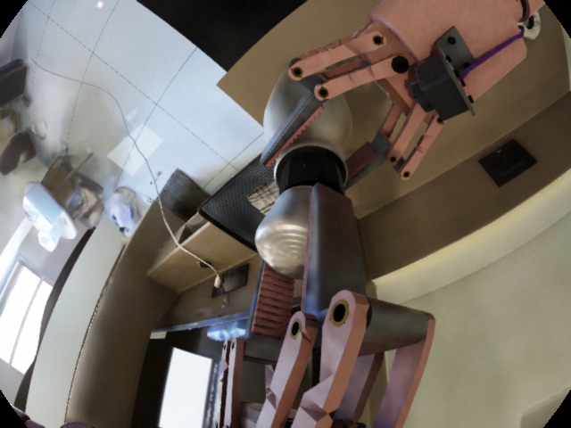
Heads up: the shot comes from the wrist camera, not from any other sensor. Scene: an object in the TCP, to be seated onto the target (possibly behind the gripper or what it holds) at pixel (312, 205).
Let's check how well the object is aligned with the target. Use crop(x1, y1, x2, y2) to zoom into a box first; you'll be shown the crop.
crop(220, 140, 380, 300)
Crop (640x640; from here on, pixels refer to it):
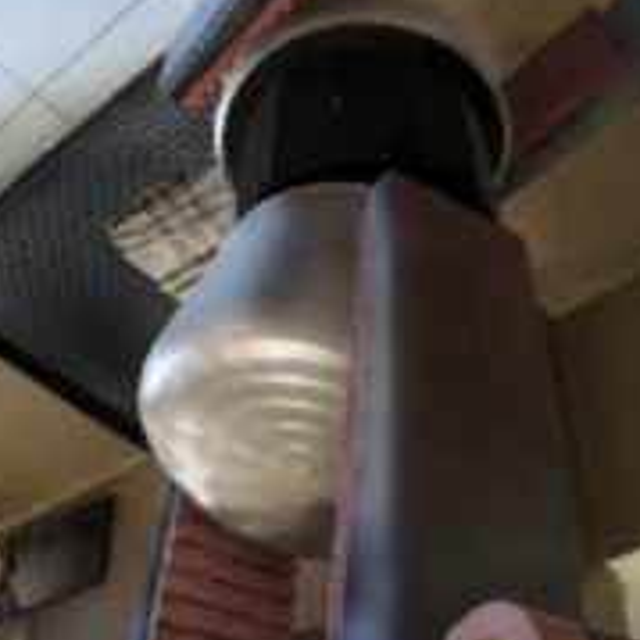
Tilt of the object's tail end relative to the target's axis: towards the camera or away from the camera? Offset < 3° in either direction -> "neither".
towards
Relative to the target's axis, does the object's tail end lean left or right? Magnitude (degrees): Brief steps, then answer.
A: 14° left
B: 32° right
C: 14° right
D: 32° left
Leading end at [365, 311]
30 mm back along its center line: [307, 471]
If it were straight, that would be at [369, 487]
The difference has a component of 61.6 px left
At about 8.19 px/mm, that's 61.6 / 8.19 = 7.5 mm
Its tail end leans asin(7.5 / 30) = 14° that way, so its leading end points right
So: A
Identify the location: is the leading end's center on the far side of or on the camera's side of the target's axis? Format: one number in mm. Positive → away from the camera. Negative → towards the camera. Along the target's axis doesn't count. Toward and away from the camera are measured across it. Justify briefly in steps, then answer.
Leading end at [365, 311], target at [368, 260]
Gap along the axis ≈ 6.0 mm
Pushed straight on, it lands at [364, 282]
Its miss has a component of 21.3 px away from the camera
Scale that way ≈ 4.94 px/mm
Offset = 21.3 / 4.94 = 4.3 mm
So: 4.3
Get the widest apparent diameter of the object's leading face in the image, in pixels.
310
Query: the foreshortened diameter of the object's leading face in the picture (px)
225
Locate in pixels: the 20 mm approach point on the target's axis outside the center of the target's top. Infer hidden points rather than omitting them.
[371, 365]
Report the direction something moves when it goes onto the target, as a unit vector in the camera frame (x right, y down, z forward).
[0.06, -0.71, 0.70]
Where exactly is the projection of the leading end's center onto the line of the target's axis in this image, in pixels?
[369, 289]
